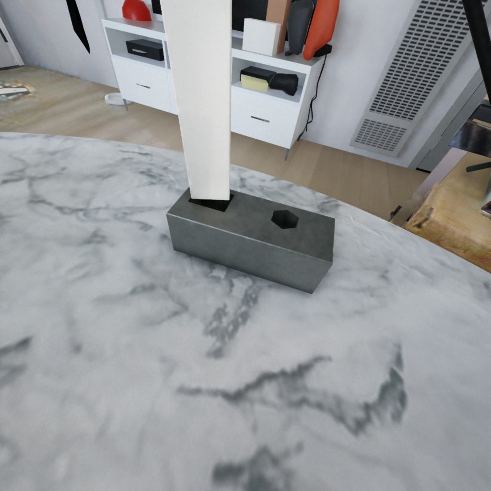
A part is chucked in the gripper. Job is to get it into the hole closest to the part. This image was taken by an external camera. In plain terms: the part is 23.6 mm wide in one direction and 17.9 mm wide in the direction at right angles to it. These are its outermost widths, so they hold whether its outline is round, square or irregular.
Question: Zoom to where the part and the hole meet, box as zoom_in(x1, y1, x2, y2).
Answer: zoom_in(40, 20, 310, 290)
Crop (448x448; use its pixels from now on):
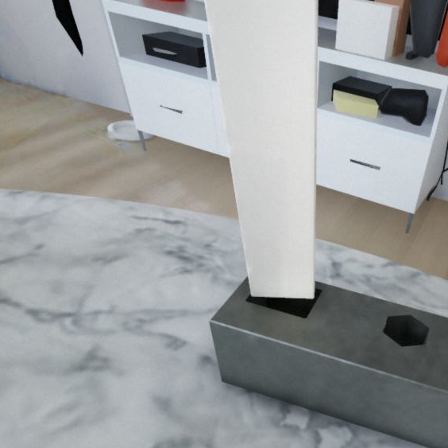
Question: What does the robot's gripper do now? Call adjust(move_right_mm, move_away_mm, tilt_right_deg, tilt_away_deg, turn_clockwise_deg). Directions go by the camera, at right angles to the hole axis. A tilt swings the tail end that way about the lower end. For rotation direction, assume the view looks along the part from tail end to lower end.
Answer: adjust(0.1, -4.1, 3, 2, 19)
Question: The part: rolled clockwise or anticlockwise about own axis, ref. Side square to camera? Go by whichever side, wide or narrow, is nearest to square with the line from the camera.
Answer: clockwise
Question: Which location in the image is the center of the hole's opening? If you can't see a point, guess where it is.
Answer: (284, 295)
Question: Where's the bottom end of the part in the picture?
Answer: (284, 283)
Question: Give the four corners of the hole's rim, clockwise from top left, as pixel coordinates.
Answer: (265, 274), (322, 290), (306, 318), (244, 301)
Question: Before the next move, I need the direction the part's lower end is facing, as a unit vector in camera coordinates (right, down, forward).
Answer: [-0.06, 0.63, 0.78]
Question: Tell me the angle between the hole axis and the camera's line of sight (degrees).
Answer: 52°
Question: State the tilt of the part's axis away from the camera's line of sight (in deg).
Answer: 52°
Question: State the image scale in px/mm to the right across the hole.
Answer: 2.6
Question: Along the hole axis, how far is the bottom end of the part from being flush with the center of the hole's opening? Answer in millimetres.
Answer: 3 mm
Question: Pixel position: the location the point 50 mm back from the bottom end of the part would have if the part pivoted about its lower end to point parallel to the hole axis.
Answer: (283, 137)
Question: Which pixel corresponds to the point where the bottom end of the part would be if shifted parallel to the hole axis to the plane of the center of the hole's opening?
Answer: (284, 288)
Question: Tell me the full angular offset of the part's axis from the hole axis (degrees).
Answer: 3°
